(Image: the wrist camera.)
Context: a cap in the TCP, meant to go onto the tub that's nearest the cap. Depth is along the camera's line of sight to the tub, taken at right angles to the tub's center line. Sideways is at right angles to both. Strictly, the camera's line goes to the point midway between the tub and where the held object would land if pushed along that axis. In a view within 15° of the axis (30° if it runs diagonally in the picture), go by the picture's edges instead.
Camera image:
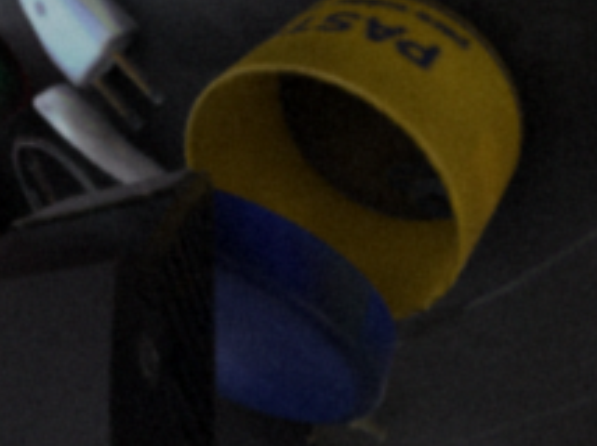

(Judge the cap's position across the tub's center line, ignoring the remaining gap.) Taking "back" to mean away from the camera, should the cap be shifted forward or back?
forward
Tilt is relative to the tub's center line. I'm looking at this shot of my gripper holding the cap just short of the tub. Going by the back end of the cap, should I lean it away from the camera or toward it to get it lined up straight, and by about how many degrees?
Toward the camera, 5°
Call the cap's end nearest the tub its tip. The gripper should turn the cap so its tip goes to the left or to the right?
So the tip goes to the right.
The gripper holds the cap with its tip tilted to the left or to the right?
The tip is tilted to the left.
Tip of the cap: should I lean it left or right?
Right.
